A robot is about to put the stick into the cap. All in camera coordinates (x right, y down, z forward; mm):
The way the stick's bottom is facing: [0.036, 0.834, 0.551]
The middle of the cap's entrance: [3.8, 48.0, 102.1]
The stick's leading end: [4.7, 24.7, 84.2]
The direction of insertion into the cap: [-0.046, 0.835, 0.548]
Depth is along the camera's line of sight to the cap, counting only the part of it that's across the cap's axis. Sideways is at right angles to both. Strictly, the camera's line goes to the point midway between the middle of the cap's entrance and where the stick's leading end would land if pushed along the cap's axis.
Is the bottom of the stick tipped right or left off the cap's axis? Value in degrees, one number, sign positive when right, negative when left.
5
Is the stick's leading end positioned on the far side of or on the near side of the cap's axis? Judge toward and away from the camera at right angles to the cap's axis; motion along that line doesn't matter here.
near side
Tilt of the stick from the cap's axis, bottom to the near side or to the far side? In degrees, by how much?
far side, 1 degree
